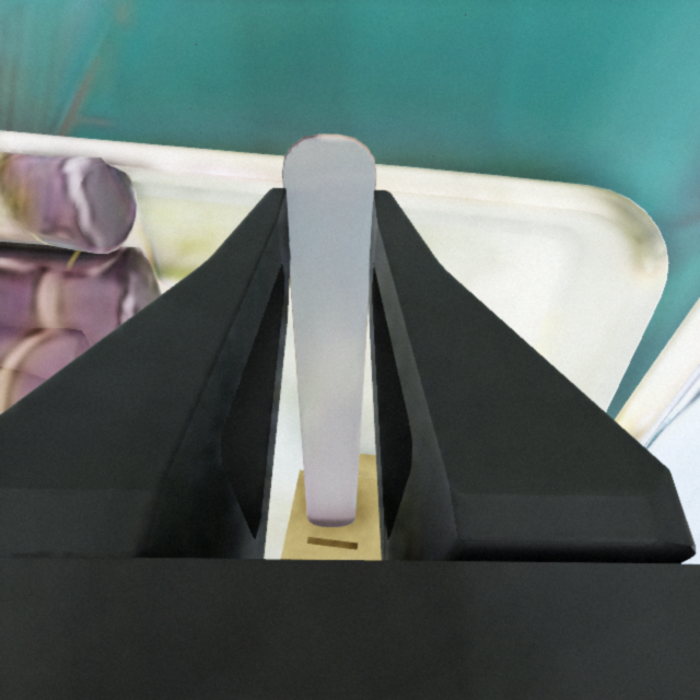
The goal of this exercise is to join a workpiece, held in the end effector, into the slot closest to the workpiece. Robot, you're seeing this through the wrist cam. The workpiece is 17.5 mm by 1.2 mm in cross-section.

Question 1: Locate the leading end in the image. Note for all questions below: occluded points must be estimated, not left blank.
[331, 525]
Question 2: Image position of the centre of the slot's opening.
[332, 543]
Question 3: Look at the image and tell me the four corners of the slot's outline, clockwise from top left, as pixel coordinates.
[308, 536], [358, 543], [357, 549], [306, 543]
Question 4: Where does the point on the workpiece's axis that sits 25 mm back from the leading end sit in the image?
[331, 491]
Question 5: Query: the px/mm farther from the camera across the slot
2.7
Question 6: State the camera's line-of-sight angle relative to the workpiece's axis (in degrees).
26
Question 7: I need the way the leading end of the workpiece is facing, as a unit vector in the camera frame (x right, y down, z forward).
[-0.02, 0.69, 0.72]
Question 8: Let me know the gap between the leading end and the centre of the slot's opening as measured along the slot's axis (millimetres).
1.9
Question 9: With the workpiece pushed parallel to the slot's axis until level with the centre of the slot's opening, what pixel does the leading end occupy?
[331, 527]
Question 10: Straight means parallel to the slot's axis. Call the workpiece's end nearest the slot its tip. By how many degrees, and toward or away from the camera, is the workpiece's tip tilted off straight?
6 degrees, toward the camera.
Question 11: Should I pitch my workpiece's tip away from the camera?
Yes.
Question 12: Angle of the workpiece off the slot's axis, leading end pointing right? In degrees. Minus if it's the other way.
-7
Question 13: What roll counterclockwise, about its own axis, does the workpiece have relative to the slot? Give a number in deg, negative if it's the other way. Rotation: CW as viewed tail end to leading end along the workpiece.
8
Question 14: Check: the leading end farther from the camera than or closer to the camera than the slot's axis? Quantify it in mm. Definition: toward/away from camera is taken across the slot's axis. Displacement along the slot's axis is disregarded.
5.6 mm farther
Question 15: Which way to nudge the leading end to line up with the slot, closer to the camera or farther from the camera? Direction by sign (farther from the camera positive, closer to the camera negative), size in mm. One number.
-5.6
